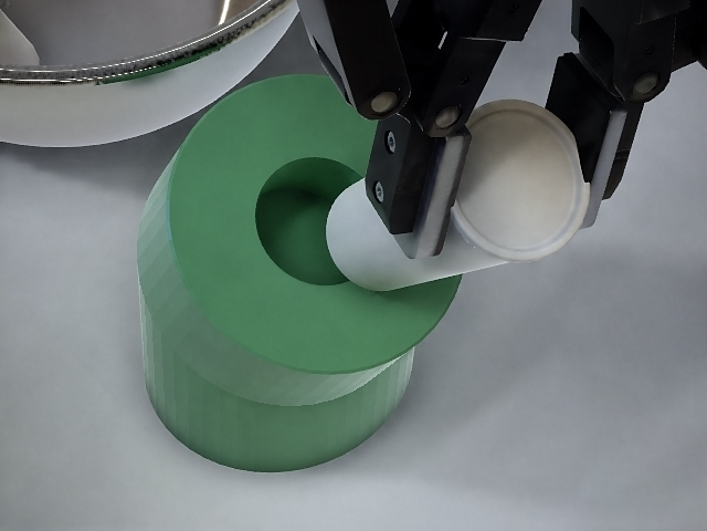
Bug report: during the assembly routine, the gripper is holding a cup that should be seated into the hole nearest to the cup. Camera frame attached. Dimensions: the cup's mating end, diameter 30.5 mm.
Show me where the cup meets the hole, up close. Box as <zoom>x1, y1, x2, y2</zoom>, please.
<zoom>150, 30, 560, 440</zoom>
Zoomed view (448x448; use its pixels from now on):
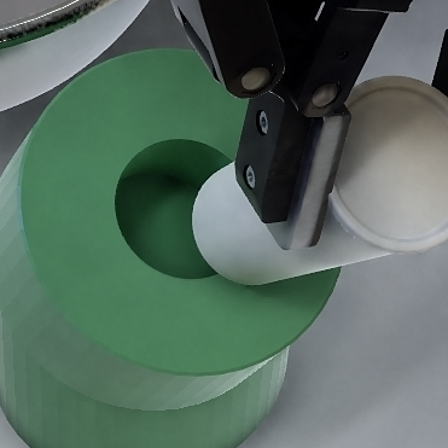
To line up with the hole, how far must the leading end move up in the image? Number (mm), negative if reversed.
+3.6
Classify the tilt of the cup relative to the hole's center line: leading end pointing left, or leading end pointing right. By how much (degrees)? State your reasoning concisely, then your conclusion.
Leading end at (248, 224)
50 mm back along its center line: (342, 186)
If it were straight, that would be at (318, 157)
The difference has a component of 24.8 px right
At about 4.47 px/mm, that's 24.8 / 4.47 = 5.5 mm
Its back end leans asin(5.5 / 50) = 6° that way, so its leading end points left
Answer: 6 degrees left
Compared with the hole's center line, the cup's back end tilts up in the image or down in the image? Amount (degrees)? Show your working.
Leading end at (248, 224)
50 mm back along its center line: (342, 186)
If it were straight, that would be at (318, 157)
The difference has a component of 26.5 px down in the image
At about 4.47 px/mm, that's 26.5 / 4.47 = 5.9 mm
Its back end leans asin(5.9 / 50) = 7° that way, so its leading end points up in the image
Answer: 7 degrees down
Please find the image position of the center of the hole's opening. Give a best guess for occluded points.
(185, 208)
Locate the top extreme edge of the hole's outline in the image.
(186, 139)
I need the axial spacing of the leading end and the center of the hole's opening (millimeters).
3.4
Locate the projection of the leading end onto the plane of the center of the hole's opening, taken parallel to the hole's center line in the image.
(243, 228)
